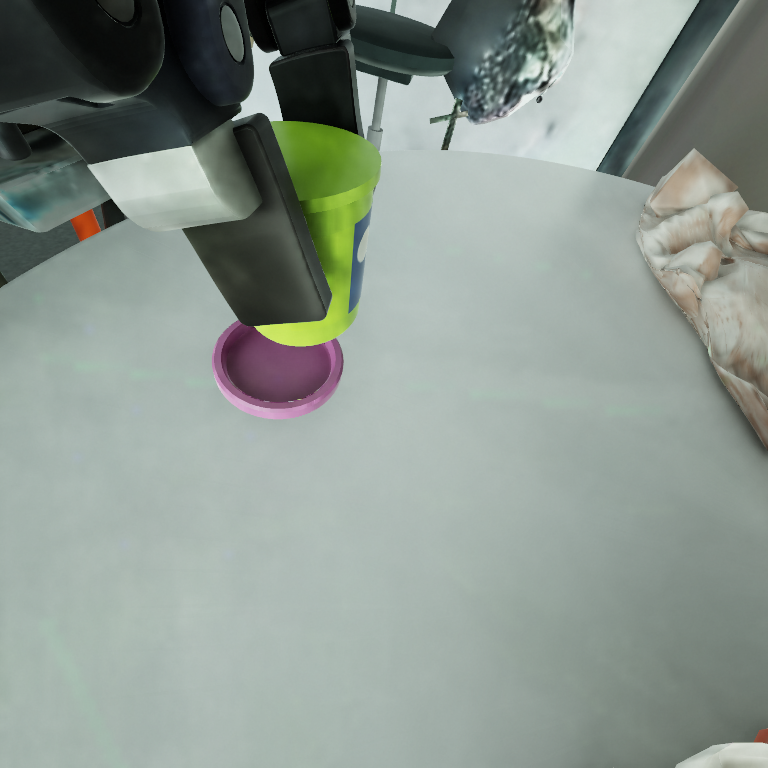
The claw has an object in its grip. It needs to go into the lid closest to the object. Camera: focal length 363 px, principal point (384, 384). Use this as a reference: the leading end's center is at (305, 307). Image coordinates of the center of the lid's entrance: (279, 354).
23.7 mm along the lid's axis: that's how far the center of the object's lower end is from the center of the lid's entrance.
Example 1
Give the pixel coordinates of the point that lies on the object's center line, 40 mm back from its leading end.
(289, 180)

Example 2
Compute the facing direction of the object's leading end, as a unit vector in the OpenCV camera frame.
[-0.07, 0.63, 0.77]

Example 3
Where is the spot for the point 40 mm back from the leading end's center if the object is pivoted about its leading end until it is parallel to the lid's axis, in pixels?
(308, 185)

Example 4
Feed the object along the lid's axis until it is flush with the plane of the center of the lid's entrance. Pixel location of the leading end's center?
(304, 354)

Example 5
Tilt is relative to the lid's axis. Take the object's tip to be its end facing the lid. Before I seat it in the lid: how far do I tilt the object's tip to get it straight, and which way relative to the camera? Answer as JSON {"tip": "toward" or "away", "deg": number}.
{"tip": "away", "deg": 3}

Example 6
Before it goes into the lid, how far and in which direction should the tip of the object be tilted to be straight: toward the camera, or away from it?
3° away from the camera

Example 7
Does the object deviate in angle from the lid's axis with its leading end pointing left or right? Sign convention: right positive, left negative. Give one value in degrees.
6

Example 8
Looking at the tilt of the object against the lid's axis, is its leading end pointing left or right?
right

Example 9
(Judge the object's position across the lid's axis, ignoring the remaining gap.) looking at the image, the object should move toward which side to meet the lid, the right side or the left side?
the left side

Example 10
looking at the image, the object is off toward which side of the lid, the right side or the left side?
the right side
